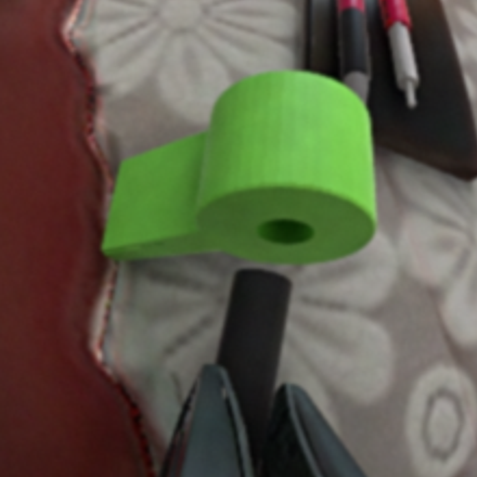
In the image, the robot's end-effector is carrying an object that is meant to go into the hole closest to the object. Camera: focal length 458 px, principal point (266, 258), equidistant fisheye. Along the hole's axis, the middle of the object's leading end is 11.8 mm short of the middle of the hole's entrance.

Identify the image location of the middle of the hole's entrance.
(285, 232)
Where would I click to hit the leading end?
(262, 280)
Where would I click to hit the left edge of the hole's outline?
(256, 230)
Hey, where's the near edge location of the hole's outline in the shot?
(286, 219)
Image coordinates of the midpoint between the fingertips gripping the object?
(238, 403)
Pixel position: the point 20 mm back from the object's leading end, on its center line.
(240, 397)
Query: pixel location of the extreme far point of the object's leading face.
(263, 289)
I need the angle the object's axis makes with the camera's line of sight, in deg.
71°
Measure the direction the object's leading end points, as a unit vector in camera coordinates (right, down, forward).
[0.17, -0.91, 0.38]
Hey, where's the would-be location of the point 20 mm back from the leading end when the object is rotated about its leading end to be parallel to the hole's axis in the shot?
(255, 399)
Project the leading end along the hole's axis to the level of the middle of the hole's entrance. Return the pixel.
(267, 217)
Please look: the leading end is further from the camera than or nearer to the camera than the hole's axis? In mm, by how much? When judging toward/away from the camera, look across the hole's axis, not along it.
nearer, 6 mm
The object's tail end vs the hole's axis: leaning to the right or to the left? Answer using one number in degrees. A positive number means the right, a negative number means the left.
-7
